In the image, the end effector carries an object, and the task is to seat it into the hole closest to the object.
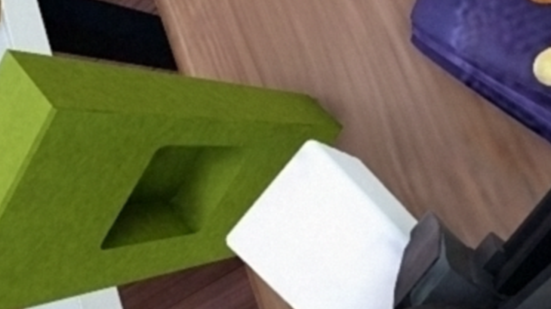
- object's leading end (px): (295, 194)
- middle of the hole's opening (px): (182, 194)
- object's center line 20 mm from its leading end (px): (344, 243)
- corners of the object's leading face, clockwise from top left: (307, 135), (357, 156), (285, 241), (219, 240)
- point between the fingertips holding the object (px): (409, 297)
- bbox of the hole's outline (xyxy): [96, 145, 254, 251]
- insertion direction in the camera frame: [-0.71, -0.59, 0.38]
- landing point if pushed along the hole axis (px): (242, 139)
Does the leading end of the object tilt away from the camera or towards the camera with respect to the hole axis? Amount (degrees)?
1° towards
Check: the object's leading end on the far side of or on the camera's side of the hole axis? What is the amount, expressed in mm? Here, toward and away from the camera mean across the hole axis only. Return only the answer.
1.8 mm to the camera's side
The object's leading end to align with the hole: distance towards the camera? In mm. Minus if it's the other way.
-1.8
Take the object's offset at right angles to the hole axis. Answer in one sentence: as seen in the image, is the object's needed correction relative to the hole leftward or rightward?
Its needed correction is leftward.
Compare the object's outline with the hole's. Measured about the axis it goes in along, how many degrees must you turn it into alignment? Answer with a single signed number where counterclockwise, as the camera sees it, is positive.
+13 degrees
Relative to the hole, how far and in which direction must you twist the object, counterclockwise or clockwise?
Twist it 13° counterclockwise.
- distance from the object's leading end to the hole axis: 22.4 mm
